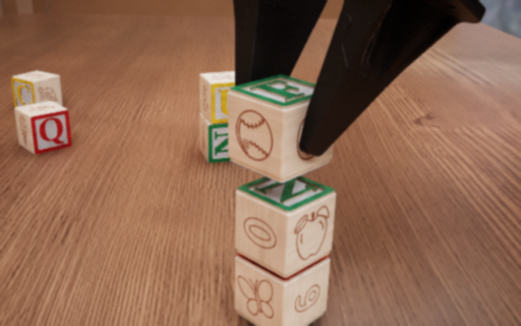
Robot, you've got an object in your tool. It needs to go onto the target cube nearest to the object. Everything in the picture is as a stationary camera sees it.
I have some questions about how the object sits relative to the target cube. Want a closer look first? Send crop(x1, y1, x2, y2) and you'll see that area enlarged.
crop(180, 60, 360, 240)
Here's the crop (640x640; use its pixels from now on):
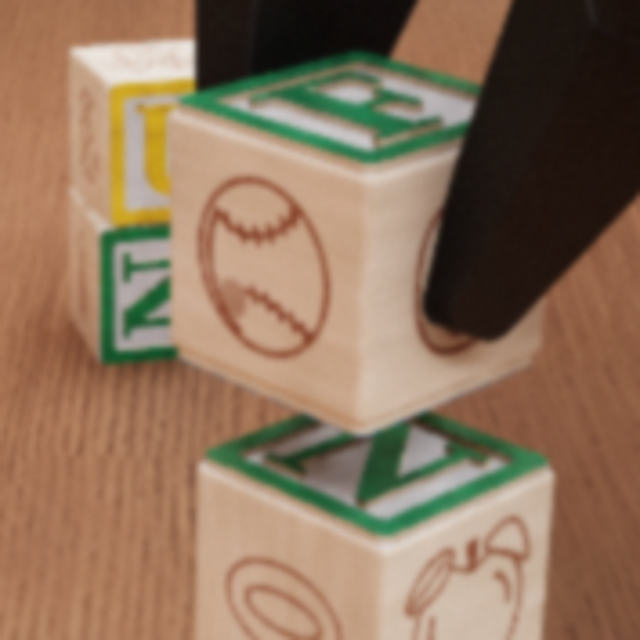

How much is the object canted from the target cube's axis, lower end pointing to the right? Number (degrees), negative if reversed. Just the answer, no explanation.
0

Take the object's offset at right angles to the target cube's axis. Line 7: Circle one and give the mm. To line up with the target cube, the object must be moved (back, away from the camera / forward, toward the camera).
Back, away from the camera, 2.4 mm

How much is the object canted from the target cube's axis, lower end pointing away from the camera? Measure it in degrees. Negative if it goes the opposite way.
2

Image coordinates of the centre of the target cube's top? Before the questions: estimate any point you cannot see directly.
(376, 456)

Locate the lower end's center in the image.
(355, 359)

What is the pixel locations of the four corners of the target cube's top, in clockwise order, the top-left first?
(197, 452), (368, 386), (555, 459), (385, 537)

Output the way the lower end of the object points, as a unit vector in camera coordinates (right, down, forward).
[-0.02, 0.91, 0.40]

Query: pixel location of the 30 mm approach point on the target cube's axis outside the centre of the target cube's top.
(387, 205)

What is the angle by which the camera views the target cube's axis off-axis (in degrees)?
65

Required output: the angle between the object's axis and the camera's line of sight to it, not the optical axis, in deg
66

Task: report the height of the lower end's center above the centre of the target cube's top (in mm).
12.7

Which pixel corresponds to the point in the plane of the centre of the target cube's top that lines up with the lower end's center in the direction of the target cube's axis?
(351, 463)

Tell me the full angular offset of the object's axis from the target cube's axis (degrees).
2
